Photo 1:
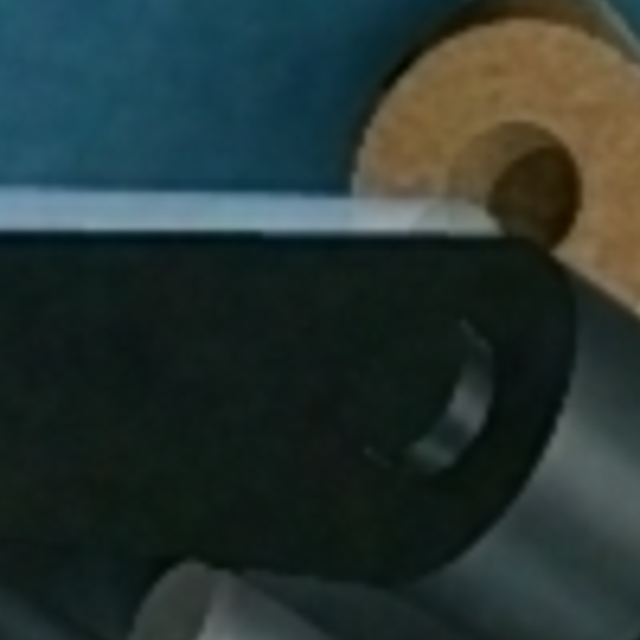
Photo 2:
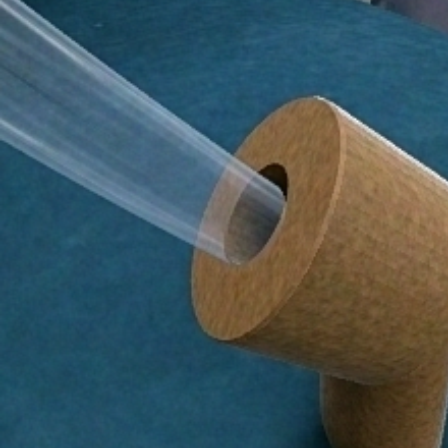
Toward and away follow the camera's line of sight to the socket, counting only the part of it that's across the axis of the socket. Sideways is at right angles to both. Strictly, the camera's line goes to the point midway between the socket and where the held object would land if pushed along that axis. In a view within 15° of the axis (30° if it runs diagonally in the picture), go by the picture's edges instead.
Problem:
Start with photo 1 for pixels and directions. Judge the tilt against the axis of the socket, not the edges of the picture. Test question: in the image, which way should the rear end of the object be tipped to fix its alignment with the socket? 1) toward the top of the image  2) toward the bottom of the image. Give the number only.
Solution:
1
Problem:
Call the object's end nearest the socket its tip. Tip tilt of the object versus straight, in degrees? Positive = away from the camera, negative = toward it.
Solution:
+5.2°
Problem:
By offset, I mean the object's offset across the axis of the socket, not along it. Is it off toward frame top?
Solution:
No
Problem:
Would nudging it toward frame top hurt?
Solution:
No
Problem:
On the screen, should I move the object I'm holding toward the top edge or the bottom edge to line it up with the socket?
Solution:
top
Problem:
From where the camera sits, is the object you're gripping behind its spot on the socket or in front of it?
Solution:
Behind
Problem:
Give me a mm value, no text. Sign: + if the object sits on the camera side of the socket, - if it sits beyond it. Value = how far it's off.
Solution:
-0.8
